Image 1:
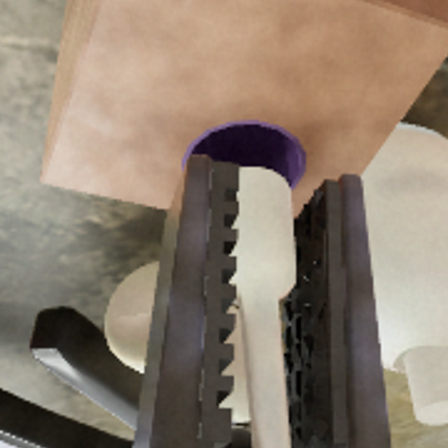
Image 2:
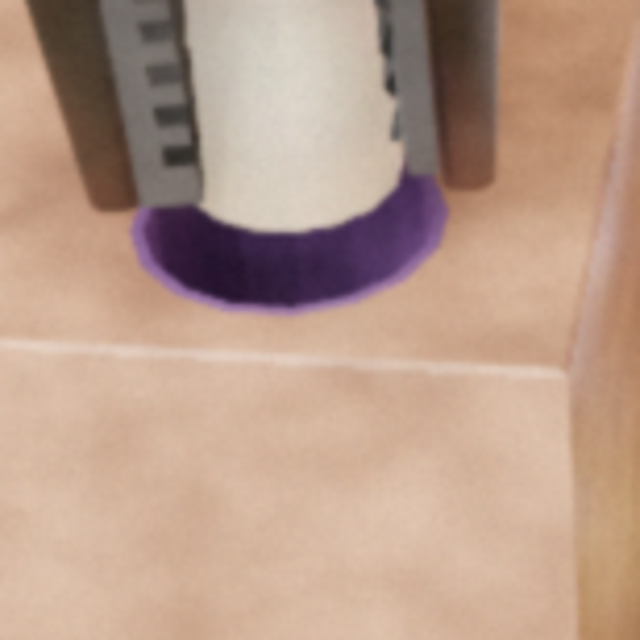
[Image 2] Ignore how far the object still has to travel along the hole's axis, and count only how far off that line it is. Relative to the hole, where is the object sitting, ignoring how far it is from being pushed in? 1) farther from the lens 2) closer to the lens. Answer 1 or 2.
2
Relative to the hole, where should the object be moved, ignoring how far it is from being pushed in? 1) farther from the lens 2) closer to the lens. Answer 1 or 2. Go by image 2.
1
